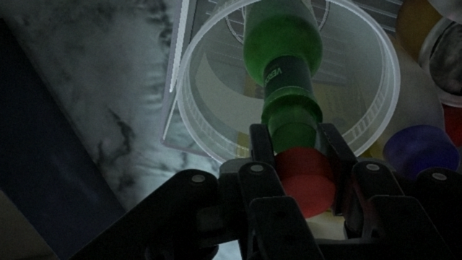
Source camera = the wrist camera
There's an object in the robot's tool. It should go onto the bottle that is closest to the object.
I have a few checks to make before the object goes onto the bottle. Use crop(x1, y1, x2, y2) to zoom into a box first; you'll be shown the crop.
crop(230, 80, 360, 210)
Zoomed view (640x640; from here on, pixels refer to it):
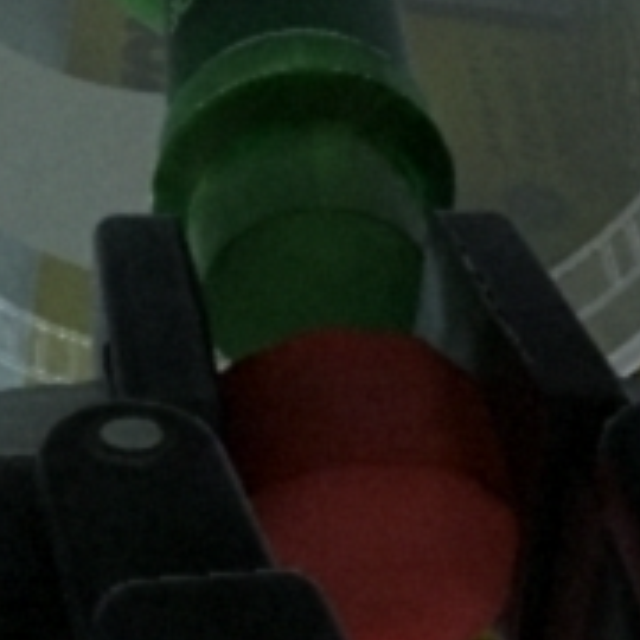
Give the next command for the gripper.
Tilt the object's back end 5 degrees to the left, pivoting on its leading end. Shift the object 3 mm away from the viewer. Then slide it straight on.
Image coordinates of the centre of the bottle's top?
x=315, y=303
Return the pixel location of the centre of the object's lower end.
x=331, y=442
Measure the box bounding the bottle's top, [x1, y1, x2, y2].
[198, 209, 434, 391]
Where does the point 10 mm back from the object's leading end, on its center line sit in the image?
x=353, y=534
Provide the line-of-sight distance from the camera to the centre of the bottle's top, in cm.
17.3 cm
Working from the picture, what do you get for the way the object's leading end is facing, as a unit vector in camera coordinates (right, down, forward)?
[-0.03, -0.59, 0.81]
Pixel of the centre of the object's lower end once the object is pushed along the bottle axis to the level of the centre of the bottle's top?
x=312, y=275
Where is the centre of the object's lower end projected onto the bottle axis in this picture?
x=335, y=471
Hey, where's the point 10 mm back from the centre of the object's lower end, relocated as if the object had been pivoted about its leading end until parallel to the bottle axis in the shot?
x=342, y=535
